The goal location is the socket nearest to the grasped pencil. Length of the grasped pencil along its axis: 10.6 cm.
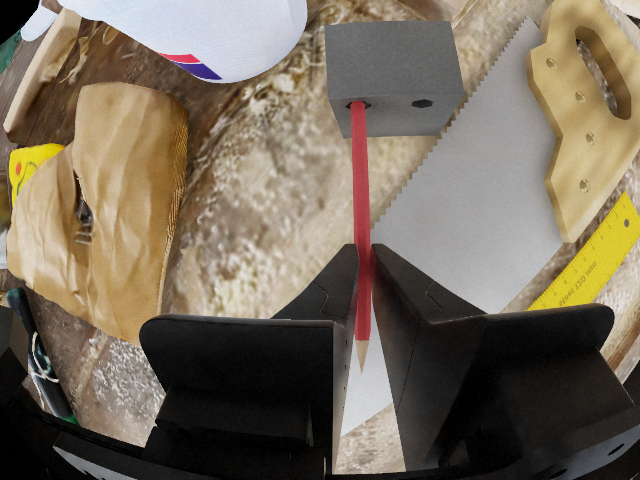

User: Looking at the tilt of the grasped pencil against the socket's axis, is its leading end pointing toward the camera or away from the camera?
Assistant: away

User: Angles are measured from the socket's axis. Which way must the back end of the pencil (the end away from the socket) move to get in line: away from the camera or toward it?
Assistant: Away from the camera

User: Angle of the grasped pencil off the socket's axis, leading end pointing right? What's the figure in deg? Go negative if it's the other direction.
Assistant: +1

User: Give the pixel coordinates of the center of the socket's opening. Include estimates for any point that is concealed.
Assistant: (358, 106)

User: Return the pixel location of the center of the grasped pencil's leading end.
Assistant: (357, 104)

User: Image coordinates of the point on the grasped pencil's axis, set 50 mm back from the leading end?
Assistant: (361, 223)

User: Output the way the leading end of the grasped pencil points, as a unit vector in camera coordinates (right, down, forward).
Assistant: [0.00, -0.99, 0.15]

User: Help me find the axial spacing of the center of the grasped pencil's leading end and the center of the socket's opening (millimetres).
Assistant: 0.6 mm

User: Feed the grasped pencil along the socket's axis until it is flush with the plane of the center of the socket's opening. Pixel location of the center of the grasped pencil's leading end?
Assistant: (357, 103)

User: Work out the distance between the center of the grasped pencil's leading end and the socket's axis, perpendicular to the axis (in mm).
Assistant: 3.3 mm
